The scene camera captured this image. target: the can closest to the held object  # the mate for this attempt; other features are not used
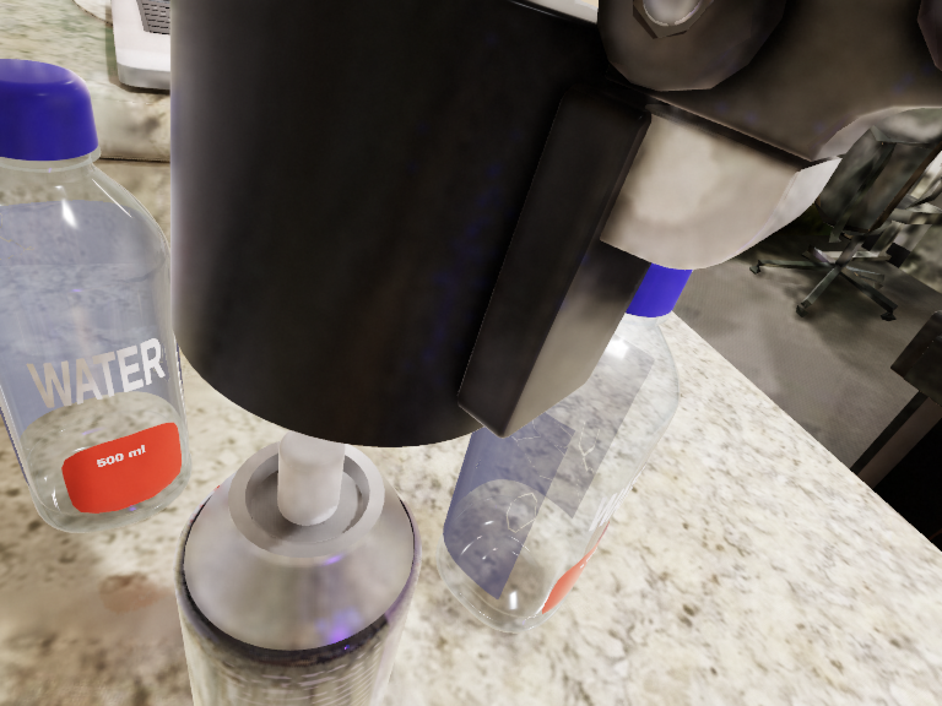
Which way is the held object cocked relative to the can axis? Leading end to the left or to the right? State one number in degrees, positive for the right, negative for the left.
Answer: -4
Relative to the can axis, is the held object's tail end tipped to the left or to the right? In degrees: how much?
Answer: 4° right
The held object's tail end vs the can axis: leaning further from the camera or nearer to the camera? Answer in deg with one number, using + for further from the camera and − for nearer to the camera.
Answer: 0
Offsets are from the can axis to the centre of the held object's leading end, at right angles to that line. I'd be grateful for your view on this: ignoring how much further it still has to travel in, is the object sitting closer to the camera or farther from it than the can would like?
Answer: closer
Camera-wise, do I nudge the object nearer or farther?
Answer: farther
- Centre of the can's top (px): [313, 442]
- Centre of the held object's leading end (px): [363, 321]
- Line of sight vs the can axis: 43°
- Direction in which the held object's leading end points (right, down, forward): [-0.29, 0.77, 0.57]
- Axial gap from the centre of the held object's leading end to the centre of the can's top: 3.1 cm
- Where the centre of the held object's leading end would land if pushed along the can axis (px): [345, 459]
